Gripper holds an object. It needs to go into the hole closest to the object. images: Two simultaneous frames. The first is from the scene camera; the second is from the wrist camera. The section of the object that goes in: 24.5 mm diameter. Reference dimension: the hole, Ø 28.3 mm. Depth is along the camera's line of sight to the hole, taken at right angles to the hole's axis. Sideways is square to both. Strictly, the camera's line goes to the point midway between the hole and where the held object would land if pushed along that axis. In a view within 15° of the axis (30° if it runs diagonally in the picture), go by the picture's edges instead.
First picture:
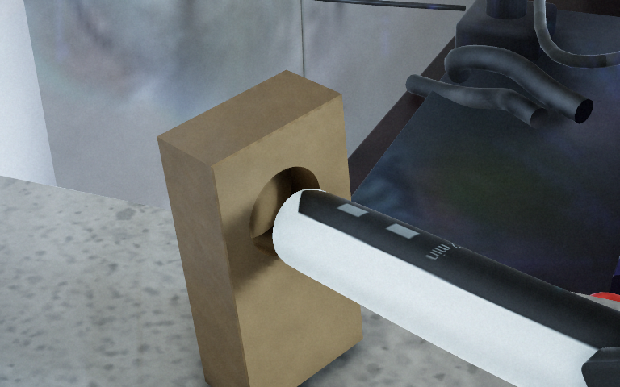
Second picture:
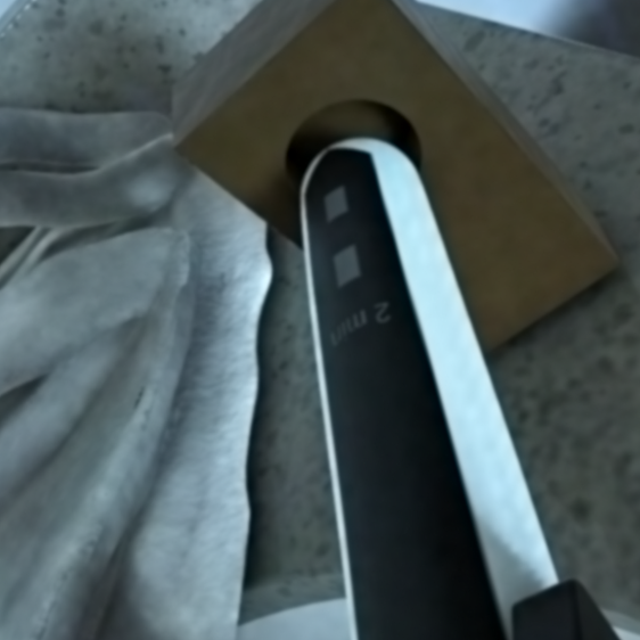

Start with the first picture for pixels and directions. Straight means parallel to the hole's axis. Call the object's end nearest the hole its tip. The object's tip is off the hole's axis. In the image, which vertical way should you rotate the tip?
Up

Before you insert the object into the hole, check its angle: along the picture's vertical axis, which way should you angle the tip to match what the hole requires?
Up

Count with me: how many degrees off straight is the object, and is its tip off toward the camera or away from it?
2.8 degrees, away from the camera.

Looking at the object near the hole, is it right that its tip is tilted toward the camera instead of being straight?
No

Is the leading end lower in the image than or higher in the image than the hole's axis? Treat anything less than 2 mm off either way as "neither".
neither

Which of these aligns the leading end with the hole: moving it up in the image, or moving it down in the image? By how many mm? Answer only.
Up, 1.5 mm

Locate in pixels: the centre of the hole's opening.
(285, 211)

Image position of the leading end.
(299, 225)

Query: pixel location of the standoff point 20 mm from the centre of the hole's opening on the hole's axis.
(333, 238)

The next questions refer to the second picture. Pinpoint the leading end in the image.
(359, 188)

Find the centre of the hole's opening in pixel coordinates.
(354, 162)

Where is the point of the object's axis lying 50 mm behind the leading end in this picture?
(394, 349)

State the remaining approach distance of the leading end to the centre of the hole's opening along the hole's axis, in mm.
6.9 mm

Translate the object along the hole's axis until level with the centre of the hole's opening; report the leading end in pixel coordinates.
(354, 168)

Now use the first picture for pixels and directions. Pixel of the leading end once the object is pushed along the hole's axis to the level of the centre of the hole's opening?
(284, 216)

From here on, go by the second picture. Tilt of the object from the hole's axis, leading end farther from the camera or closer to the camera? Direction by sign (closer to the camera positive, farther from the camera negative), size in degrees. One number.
-5.2

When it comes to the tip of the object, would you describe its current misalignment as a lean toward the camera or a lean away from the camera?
Away
